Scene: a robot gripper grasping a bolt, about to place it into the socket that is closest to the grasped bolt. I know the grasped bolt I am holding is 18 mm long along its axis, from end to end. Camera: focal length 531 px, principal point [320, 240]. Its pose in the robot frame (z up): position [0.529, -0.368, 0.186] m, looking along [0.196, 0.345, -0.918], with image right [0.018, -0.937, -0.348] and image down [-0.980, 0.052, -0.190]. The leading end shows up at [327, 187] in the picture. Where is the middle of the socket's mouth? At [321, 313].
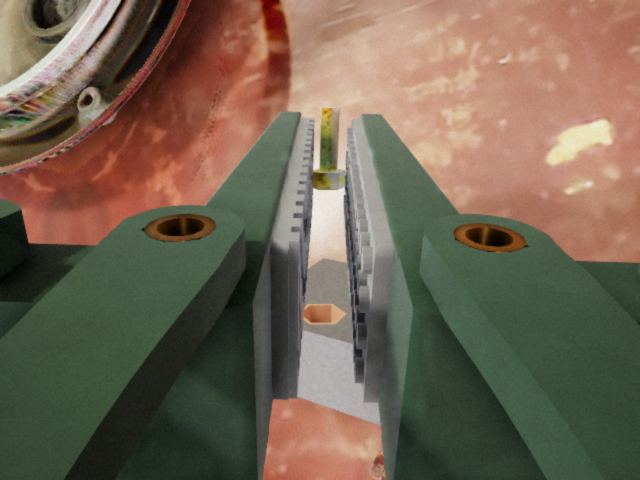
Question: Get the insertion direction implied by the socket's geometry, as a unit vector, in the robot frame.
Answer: [-0.85, 0.16, -0.51]
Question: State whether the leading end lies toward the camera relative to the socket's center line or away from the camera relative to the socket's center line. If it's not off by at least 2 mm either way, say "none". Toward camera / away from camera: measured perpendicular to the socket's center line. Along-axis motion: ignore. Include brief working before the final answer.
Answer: Leading end at [327, 187], socket at [321, 313]
Gap along the axis ≈ 30.7 mm
Pushed straight in, it lands at [329, 307]
Its miss has a component of 6.0 px away from the camera
Scale that way ≈ 1.94 px/mm
Offset = 6.0 / 1.94 = 3.1 mm
Answer: away
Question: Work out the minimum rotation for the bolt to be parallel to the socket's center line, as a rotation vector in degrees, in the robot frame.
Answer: [0, -5, -2]
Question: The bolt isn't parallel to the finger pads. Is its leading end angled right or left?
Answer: right
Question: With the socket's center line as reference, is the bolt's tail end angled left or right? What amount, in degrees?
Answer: 0°
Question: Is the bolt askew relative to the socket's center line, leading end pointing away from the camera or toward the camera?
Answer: toward
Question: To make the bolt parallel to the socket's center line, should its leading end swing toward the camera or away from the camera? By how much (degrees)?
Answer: away, 5°
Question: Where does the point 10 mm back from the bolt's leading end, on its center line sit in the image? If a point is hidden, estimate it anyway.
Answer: [327, 142]
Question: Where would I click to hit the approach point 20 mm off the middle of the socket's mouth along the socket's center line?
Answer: [320, 236]
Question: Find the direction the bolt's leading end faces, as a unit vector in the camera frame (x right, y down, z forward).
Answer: [0.02, 0.96, 0.27]
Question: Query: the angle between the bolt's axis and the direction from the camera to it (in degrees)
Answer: 80°
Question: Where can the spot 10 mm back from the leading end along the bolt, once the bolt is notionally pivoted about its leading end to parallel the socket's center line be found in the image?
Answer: [327, 143]
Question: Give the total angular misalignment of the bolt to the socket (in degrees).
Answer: 5°
